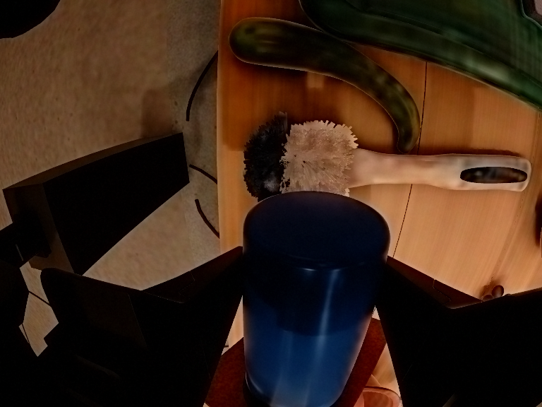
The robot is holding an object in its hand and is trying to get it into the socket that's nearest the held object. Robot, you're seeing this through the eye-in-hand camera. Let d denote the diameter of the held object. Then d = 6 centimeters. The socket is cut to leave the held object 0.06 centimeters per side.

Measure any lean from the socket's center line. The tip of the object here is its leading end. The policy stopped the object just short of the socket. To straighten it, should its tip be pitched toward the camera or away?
Its tip should be pitched toward the camera.
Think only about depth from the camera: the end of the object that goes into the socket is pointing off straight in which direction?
Away from the camera
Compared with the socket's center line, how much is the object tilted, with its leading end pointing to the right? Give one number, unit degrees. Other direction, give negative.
-2
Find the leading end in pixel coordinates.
(296, 372)
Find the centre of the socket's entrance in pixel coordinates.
(290, 384)
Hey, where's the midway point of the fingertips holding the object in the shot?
(308, 261)
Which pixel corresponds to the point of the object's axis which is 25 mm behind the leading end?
(300, 351)
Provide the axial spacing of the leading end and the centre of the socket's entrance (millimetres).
16.8 mm
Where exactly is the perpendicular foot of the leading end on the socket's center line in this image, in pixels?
(291, 372)
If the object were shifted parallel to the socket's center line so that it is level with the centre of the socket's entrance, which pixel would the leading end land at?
(295, 384)
